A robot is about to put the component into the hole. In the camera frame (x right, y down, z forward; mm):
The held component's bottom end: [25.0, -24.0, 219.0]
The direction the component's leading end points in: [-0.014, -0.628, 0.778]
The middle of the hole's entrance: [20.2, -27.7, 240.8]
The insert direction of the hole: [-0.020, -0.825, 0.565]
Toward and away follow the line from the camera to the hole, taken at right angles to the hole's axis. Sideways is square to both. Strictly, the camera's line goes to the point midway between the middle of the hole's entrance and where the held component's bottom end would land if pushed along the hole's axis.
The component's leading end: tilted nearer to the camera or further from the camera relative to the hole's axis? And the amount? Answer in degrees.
further, 17 degrees
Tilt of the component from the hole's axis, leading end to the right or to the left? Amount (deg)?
left, 2 degrees
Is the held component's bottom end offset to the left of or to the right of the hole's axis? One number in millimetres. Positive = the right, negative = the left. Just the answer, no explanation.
6.7
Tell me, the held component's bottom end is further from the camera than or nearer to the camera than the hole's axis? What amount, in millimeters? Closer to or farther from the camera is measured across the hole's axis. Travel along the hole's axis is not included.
nearer, 15.1 mm
